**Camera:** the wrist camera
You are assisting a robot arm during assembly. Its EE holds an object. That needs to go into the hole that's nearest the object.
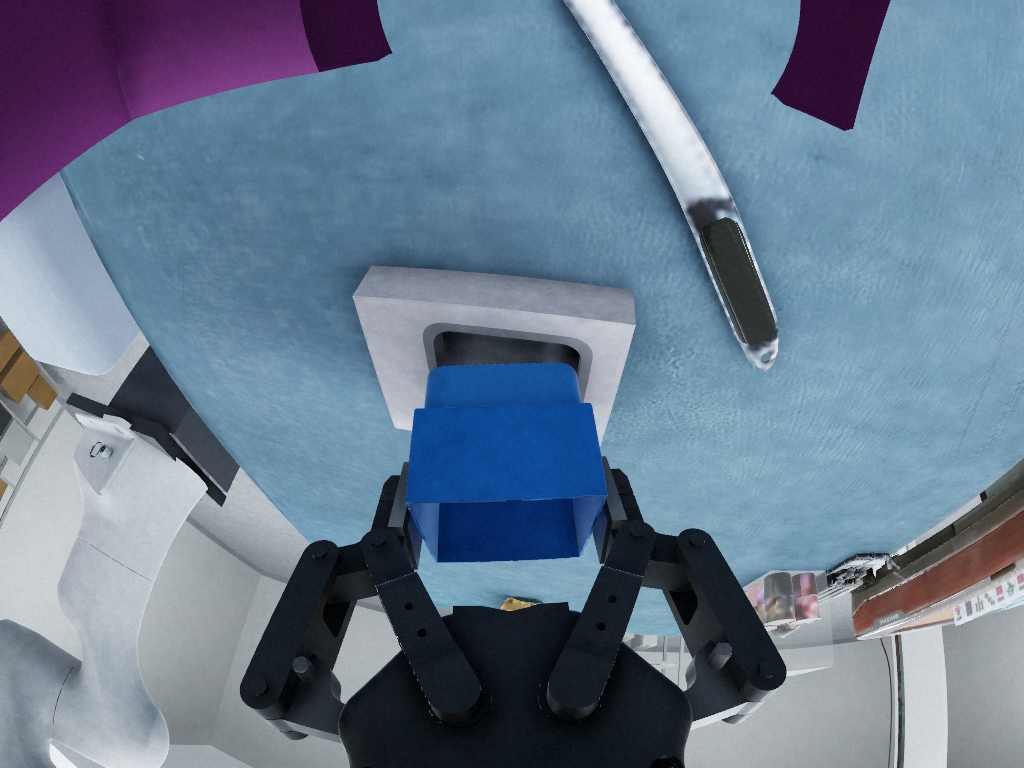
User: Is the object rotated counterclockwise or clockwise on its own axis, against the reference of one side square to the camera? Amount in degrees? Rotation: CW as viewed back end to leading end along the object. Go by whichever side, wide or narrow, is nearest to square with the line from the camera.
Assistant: 0°

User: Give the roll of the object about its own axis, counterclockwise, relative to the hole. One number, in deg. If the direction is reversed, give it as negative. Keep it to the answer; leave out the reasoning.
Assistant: 0

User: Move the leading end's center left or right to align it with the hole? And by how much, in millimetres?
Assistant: 1 mm left

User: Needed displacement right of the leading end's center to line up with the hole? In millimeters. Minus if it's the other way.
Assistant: -1

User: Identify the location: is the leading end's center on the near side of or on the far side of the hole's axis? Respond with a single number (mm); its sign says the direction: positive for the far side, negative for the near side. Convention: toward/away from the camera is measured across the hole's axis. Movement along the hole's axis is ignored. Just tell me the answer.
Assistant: 3

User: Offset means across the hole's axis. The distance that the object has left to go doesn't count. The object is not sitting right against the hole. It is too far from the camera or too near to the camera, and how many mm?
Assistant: Too far from the camera, by 3 mm.

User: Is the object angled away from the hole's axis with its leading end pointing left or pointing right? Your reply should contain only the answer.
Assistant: Left

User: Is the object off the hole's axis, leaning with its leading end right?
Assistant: No

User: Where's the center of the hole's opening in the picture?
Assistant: (506, 387)

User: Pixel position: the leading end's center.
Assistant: (502, 409)

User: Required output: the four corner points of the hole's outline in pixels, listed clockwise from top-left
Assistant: (430, 329), (583, 346), (567, 434), (446, 417)

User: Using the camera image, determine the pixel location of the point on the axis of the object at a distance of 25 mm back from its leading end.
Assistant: (504, 460)

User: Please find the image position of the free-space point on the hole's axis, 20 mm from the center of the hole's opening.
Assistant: (498, 424)

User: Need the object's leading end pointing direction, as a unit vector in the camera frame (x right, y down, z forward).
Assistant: [-0.04, -0.76, 0.64]

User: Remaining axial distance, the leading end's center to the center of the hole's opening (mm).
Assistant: 10 mm

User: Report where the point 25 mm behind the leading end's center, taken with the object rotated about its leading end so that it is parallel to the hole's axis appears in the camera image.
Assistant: (492, 459)

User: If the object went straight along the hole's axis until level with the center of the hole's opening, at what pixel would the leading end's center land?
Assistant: (506, 391)
